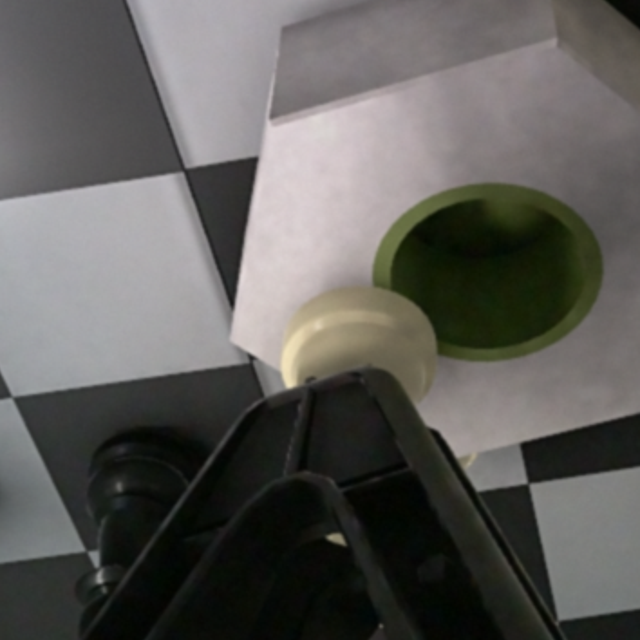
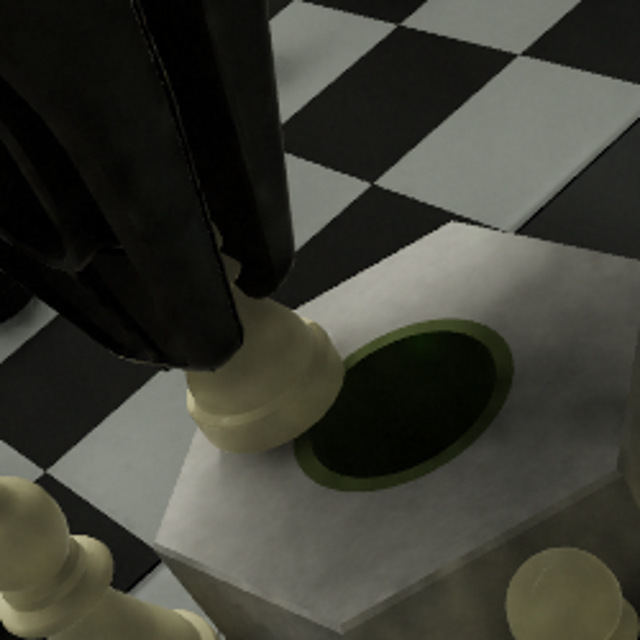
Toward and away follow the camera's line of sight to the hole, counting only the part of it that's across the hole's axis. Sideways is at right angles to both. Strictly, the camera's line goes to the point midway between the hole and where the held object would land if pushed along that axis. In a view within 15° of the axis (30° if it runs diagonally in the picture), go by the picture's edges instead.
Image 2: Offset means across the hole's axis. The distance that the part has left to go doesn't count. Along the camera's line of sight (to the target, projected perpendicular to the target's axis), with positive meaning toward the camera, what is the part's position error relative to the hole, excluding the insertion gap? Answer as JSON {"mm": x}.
{"mm": -11.2}

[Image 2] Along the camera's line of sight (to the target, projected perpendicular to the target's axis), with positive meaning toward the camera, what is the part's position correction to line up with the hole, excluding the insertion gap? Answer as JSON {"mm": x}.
{"mm": 11.2}

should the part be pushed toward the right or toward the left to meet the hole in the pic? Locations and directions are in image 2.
toward the right
